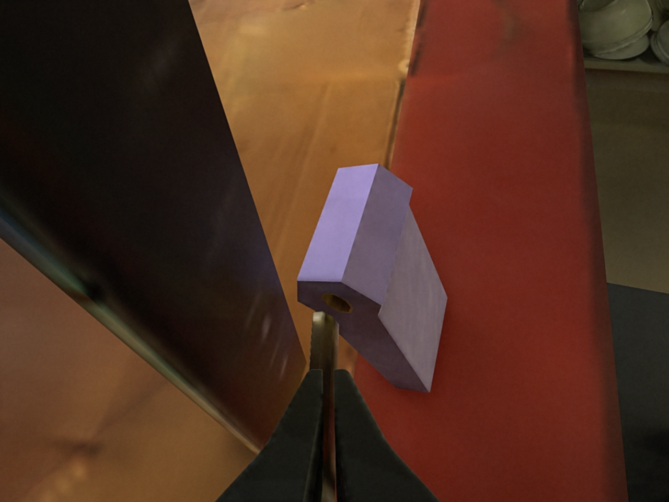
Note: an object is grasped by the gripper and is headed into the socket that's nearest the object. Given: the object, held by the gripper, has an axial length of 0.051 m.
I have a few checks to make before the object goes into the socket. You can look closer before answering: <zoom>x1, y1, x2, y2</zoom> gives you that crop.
<zoom>240, 260, 400, 420</zoom>
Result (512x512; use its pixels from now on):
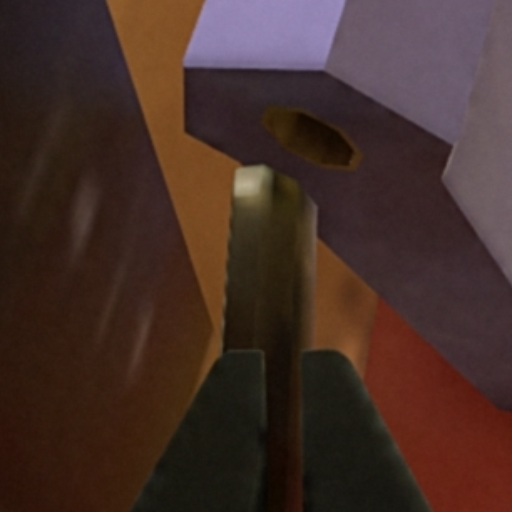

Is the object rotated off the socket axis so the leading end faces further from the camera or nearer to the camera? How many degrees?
Further, 18°

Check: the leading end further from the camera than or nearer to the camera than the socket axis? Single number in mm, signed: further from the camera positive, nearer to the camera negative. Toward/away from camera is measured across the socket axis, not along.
0

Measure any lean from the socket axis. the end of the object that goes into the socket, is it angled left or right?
left

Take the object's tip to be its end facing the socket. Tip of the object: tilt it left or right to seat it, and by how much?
Right by 12°

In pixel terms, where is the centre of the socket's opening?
[312, 138]

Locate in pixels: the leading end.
[274, 192]

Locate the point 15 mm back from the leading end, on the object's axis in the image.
[267, 339]

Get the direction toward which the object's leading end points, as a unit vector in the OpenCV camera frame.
[0.03, -0.69, 0.73]

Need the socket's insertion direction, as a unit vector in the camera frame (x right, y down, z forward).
[0.28, -0.82, 0.49]

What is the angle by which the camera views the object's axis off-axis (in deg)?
52°

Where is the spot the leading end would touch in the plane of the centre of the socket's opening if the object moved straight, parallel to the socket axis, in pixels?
[294, 132]

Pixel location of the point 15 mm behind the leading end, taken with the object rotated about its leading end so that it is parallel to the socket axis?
[222, 354]
